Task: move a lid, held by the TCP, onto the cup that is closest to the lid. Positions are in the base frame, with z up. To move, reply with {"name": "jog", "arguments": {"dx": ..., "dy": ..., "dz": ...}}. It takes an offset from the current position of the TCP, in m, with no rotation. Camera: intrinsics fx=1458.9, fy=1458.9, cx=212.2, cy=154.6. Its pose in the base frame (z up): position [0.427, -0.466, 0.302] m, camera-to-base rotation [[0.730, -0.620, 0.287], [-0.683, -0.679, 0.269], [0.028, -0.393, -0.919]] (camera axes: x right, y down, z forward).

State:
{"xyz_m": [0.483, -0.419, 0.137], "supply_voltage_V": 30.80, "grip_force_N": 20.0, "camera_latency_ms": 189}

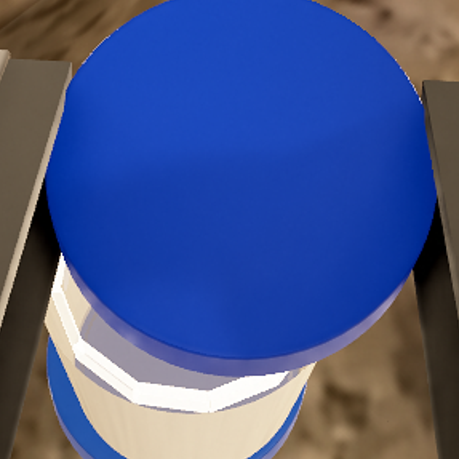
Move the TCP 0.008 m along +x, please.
{"name": "jog", "arguments": {"dx": 0.008, "dy": 0.000, "dz": 0.000}}
